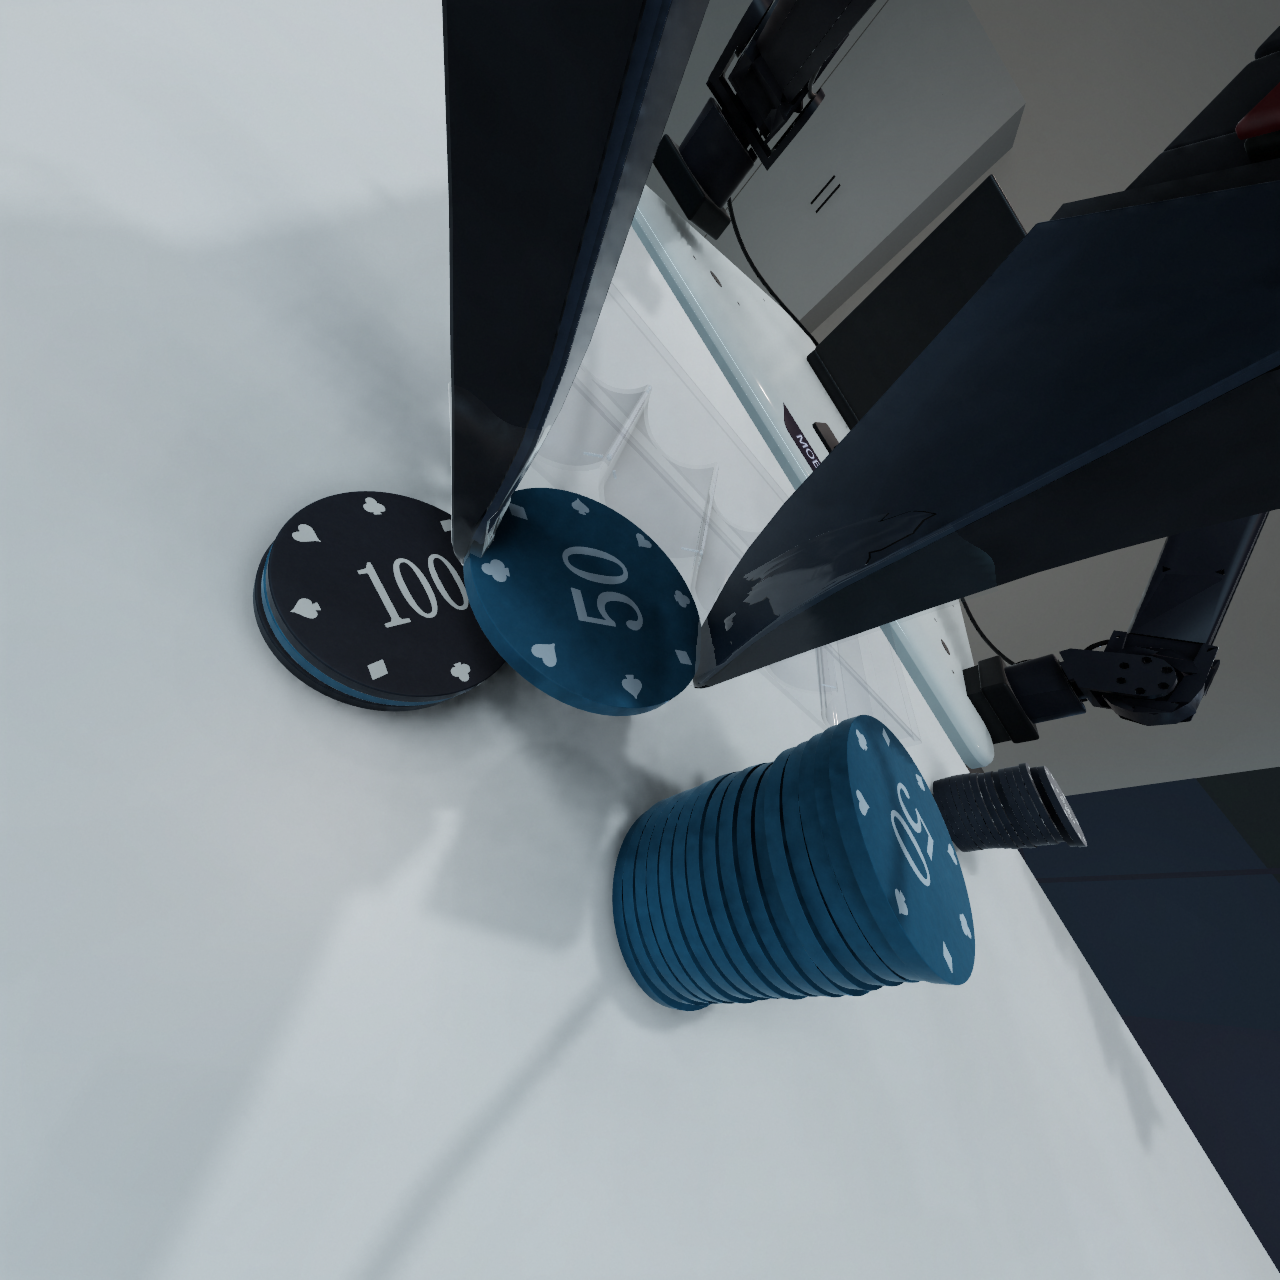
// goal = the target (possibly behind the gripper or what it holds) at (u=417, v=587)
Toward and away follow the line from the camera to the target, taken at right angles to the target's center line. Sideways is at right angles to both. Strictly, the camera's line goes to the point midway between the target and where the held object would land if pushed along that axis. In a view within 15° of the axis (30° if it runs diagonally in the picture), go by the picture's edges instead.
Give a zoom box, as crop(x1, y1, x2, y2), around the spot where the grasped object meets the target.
crop(90, 320, 770, 1000)
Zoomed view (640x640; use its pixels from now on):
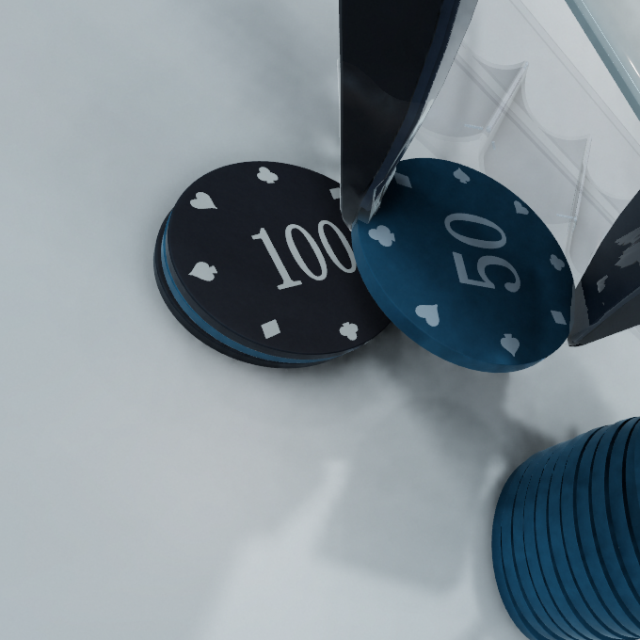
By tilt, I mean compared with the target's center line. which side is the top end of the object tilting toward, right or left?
left
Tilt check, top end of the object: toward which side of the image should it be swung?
Right
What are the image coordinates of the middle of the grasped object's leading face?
(474, 261)
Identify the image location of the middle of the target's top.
(308, 252)
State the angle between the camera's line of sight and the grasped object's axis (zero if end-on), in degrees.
48
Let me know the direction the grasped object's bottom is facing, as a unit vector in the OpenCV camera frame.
[-0.56, 0.50, 0.66]
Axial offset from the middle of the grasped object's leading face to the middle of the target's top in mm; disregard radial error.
23.9 mm
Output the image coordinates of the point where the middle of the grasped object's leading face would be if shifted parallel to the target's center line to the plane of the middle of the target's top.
(401, 317)
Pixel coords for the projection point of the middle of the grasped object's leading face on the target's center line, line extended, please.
(365, 172)
